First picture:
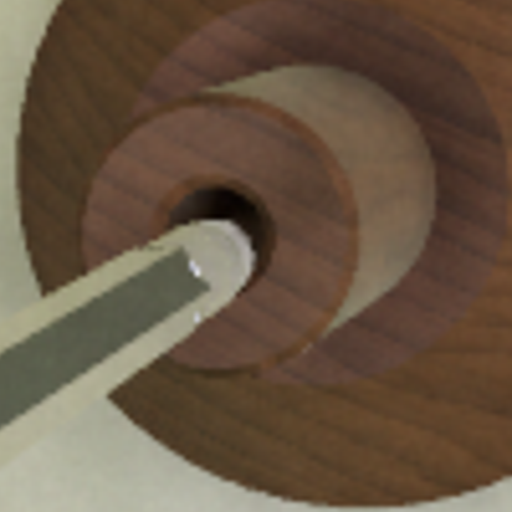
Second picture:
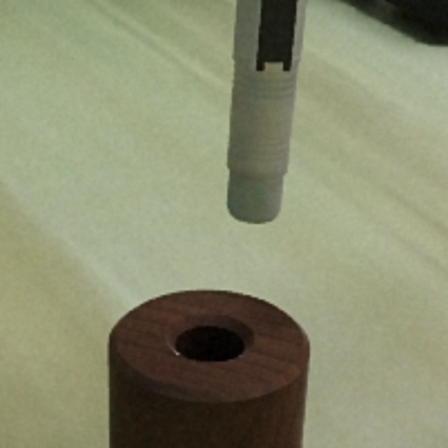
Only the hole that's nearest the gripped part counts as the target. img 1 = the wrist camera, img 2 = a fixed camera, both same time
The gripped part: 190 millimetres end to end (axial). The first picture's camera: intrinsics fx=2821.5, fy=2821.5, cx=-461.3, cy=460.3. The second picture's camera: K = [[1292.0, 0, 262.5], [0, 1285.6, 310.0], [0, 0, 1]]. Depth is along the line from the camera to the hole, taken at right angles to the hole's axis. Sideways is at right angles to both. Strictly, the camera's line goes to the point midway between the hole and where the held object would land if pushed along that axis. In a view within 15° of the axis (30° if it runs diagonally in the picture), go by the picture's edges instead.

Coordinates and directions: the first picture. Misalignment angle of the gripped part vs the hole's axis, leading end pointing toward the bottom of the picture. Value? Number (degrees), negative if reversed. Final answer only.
-1
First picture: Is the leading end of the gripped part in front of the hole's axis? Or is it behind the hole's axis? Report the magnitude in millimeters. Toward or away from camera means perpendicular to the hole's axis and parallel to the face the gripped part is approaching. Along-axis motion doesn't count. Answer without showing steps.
5 mm in front
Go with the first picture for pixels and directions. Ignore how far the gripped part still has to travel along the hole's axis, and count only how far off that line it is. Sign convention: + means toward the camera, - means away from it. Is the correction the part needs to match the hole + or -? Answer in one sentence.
The correction is -.
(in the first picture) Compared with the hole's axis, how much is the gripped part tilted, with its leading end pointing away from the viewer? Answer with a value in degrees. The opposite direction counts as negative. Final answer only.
1
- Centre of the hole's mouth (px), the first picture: (211,237)
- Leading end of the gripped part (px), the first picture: (216,256)
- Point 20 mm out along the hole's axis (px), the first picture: (152,266)
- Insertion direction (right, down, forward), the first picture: [0.46, -0.19, 0.87]
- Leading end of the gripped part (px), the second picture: (253,214)
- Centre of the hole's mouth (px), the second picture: (210,337)
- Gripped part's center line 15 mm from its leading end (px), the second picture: (263,100)
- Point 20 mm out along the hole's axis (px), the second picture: (215,197)
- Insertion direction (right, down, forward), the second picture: [-0.05, 0.85, 0.52]
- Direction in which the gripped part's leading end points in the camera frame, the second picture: [-0.08, 0.85, 0.53]
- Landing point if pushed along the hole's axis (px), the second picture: (246,334)
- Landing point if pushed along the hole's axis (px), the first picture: (264,232)
